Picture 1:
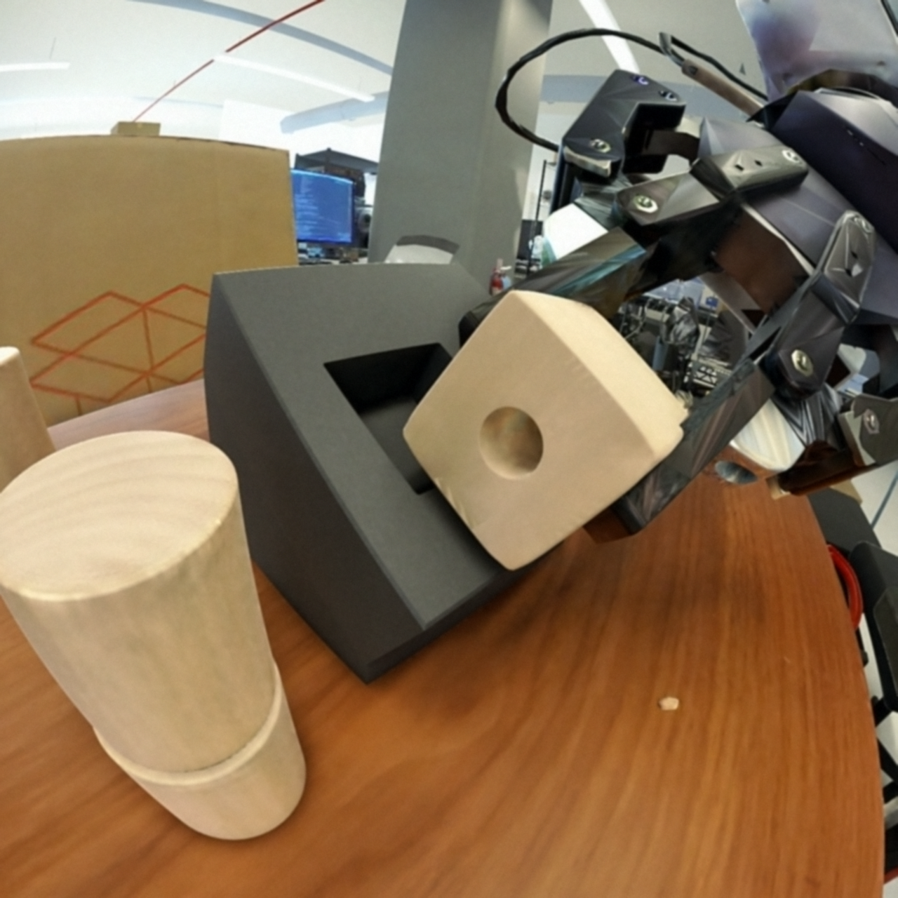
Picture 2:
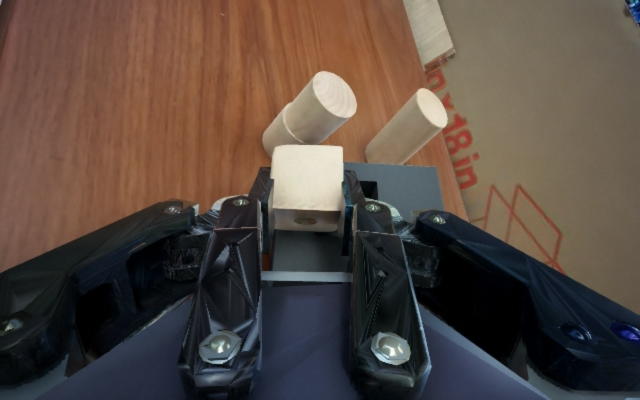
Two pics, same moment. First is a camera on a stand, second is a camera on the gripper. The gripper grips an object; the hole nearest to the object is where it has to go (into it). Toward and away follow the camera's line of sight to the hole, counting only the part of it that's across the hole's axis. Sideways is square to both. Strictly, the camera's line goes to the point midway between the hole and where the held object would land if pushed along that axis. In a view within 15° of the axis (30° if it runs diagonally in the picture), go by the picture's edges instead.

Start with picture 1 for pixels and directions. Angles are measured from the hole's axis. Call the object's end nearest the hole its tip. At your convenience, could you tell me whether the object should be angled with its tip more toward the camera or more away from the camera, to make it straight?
Away
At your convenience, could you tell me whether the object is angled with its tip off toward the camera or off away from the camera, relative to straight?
Toward
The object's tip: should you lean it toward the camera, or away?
away
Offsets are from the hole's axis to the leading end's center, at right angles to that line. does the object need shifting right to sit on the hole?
no
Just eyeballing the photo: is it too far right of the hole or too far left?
It's too far right.
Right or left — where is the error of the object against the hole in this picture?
Right
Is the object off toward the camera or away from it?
toward
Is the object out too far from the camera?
No
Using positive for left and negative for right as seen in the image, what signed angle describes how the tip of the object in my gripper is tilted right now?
3°
